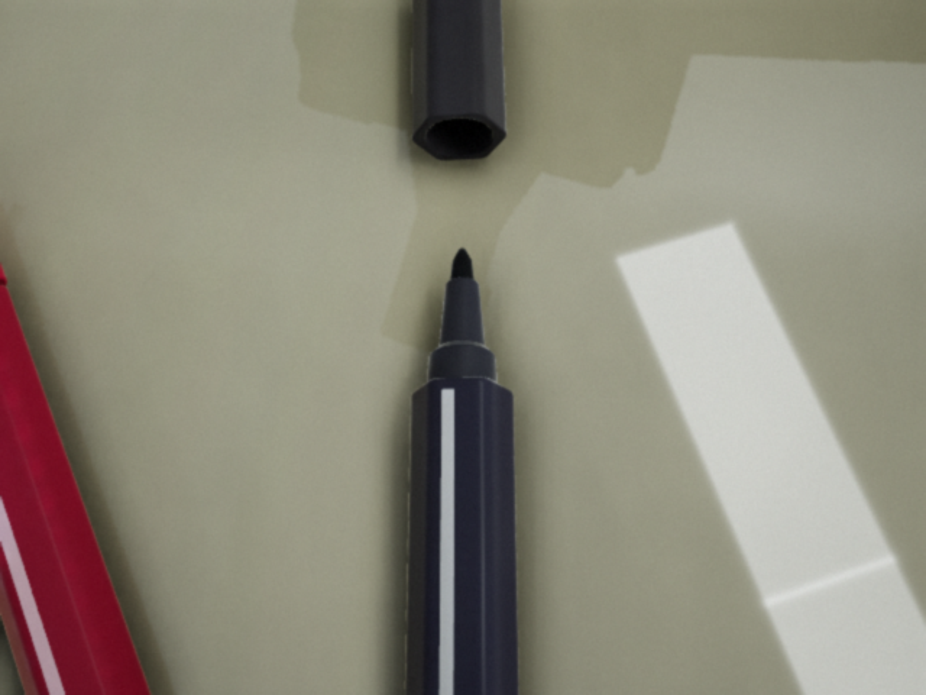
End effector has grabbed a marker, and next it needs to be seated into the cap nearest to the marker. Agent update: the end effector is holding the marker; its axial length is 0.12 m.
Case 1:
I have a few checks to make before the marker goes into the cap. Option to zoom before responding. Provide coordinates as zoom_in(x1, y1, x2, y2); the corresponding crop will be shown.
zoom_in(200, 20, 770, 590)
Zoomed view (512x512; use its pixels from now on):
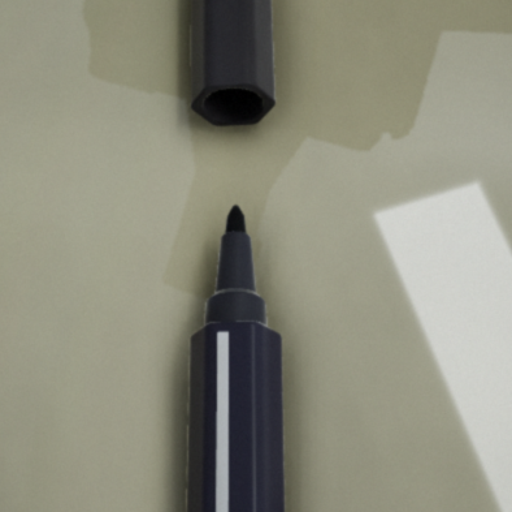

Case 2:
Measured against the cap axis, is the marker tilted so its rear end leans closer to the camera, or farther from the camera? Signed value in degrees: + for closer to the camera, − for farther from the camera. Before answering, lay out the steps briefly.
If it were straight, the marker would be seen about 62° from end-on
It's seen about 62° from end-on
Its rear end leans 62 - 62 = 0°
Answer: 0

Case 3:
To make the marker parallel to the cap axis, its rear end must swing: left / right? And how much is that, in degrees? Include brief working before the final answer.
Leading end at (235, 205)
30 mm back along its center line: (235, 436)
If it were straight, that would be at (240, 436)
The difference has a component of 4.6 px left
At about 8.67 px/mm, that's 4.6 / 8.67 = 0.5 mm
Its rear end leans asin(0.5 / 30) = 1° that way, so its leading end points right
Answer: 1 degree right

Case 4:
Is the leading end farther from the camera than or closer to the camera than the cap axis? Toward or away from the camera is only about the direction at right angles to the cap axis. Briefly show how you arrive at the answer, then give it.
Leading end at (235, 205), cap at (233, 106)
Gap along the axis ≈ 16.3 mm
Pushed straight in, it lands at (233, 96)
Its miss has a component of 9.9 px closer to the camera
Scale that way ≈ 4.21 px/mm
Offset = 9.9 / 4.21 = 2.4 mm
Answer: Closer

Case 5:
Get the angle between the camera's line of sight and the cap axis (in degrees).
57

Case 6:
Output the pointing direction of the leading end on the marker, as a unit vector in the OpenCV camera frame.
[0.00, -0.92, 0.38]

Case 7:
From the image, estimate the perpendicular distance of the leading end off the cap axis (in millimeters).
2.4
